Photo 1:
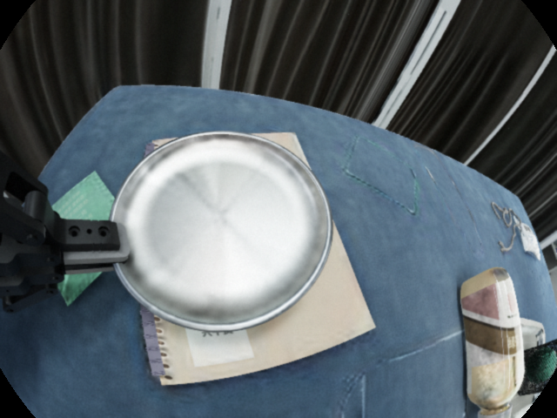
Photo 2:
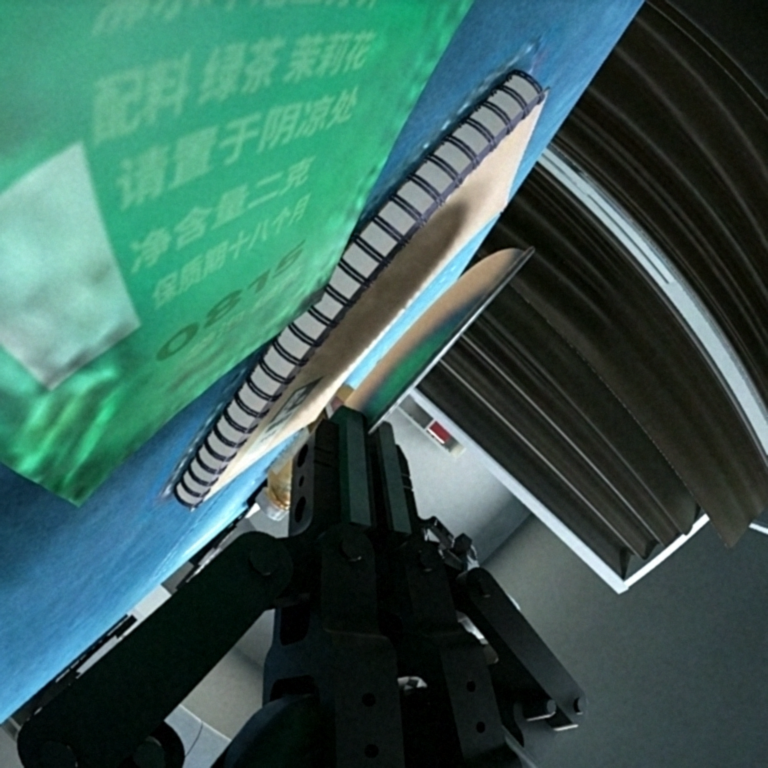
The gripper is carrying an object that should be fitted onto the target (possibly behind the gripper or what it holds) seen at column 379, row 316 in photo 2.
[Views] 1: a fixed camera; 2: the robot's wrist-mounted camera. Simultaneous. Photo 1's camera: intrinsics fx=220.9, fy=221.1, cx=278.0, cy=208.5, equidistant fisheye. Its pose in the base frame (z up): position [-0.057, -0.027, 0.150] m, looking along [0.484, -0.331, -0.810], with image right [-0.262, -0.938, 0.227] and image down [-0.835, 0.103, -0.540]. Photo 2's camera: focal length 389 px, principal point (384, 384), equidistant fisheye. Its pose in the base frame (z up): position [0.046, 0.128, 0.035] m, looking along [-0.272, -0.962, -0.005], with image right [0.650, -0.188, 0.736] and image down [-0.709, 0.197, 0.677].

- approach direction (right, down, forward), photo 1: [-0.23, 0.54, 0.81]

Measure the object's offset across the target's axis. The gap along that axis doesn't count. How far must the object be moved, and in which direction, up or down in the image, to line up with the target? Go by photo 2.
6.5 mm up

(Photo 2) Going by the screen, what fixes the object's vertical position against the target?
Bring it higher
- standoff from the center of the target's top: 19.4 mm
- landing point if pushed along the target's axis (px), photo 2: (367, 324)
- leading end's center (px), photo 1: (220, 216)
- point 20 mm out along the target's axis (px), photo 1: (241, 208)
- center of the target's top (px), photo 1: (238, 223)
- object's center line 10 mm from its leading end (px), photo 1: (219, 207)
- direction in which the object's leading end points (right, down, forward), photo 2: [-0.74, -0.67, 0.06]

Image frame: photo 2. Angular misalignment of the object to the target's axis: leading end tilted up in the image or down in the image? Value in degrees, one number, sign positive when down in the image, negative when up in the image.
1

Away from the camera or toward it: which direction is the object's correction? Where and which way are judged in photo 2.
Away from the camera.

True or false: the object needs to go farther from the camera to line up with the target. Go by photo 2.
True
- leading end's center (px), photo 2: (400, 354)
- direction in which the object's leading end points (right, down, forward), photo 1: [-0.17, 0.55, 0.82]

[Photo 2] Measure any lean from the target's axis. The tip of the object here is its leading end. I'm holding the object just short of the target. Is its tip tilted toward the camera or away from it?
Away from the camera.
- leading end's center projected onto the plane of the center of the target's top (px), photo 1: (220, 230)
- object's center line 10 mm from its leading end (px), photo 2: (417, 370)
